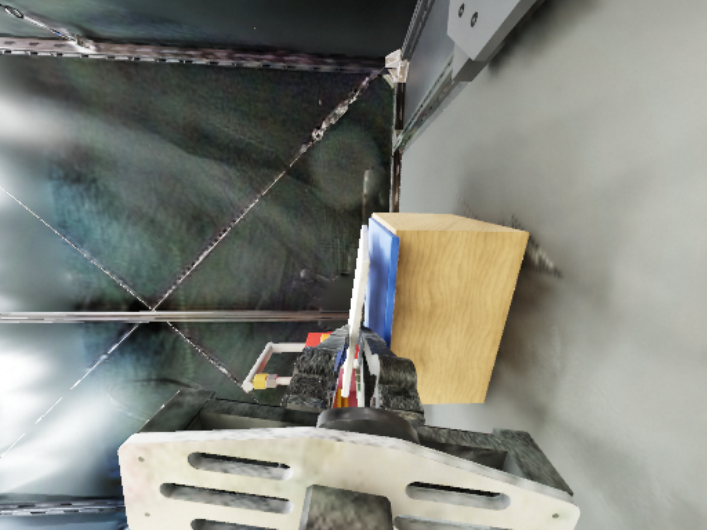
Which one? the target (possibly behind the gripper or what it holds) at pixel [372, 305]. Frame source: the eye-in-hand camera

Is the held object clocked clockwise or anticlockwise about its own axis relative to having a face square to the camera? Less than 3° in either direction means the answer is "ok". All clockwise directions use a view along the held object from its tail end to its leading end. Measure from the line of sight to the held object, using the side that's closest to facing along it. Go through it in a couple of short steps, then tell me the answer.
Across its leading end, its midline runs from (350, 355) to (368, 239)
Square to the camera, that would run from (350, 377) to (366, 238)
So it's rolled about 33° clockwise
Answer: clockwise
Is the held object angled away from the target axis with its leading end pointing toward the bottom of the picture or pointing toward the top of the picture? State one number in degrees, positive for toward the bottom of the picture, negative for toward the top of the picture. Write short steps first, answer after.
Leading end at (358, 304)
10 mm back along its center line: (348, 303)
If it were straight, that would be at (348, 304)
The difference has a component of 1.2 px toward the top of the picture
At about 1.05 px/mm, that's 1.2 / 1.05 = 1.1 mm
Its tail end leans asin(1.1 / 10) = 6° that way, so its leading end points toward the bottom of the picture
Answer: 6
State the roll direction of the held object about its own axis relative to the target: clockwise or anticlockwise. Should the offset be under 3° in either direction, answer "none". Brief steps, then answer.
Across its leading end, its midline runs from (350, 355) to (368, 239)
Matched to the target, that would run from (350, 361) to (368, 237)
So it's rolled about 7° clockwise
Answer: clockwise
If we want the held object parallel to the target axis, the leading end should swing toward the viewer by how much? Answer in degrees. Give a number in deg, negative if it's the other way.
-1
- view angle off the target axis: 82°
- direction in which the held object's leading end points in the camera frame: [0.99, 0.13, 0.01]
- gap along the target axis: 14.7 mm
